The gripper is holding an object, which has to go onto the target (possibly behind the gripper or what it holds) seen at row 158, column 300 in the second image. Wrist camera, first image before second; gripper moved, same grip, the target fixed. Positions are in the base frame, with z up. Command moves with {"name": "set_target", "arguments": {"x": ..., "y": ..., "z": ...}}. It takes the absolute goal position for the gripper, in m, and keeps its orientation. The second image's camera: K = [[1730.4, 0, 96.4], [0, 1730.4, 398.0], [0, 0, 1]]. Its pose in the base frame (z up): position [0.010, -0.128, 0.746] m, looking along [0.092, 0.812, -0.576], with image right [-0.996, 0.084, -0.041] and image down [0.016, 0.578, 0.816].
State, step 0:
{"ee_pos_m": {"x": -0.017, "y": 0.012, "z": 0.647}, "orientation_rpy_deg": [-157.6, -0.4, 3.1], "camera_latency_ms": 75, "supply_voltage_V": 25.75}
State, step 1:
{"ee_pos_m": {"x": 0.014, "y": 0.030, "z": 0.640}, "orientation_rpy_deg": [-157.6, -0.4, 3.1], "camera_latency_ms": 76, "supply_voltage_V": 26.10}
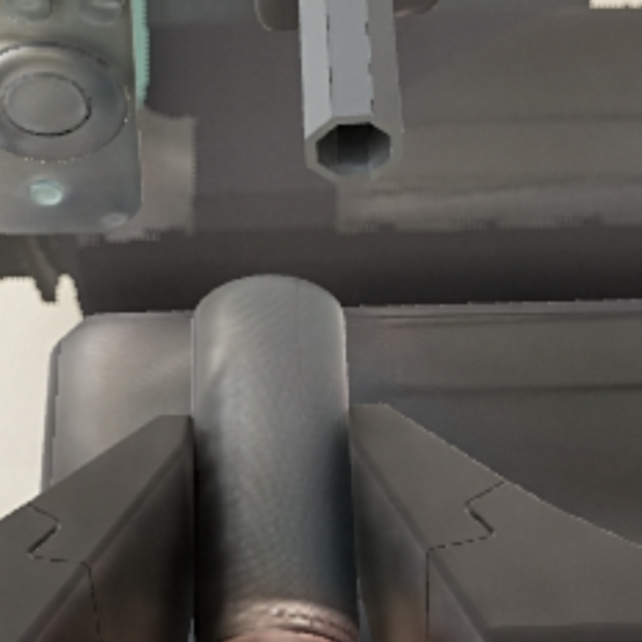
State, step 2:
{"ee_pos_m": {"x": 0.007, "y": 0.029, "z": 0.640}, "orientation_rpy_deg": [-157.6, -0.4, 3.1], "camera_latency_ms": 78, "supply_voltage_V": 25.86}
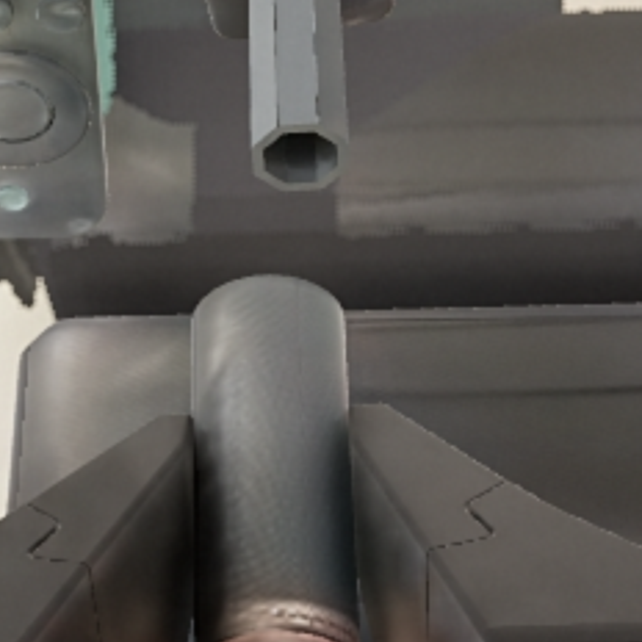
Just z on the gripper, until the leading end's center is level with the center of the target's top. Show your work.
Now at {"x": 0.007, "y": 0.029, "z": 0.640}
Move by {"x": 0.000, "y": 0.000, "z": -0.032}
x: 0.007 + 0.000 = 0.007
y: 0.029 + 0.000 = 0.029
z: 0.640 - 0.032 = 0.608
Final answer: {"name": "set_target", "arguments": {"x": 0.007, "y": 0.029, "z": 0.608}}

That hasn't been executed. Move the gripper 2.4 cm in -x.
{"name": "set_target", "arguments": {"x": -0.017, "y": 0.029, "z": 0.640}}

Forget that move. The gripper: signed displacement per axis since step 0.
{"x": 0.024, "y": 0.017, "z": -0.007}
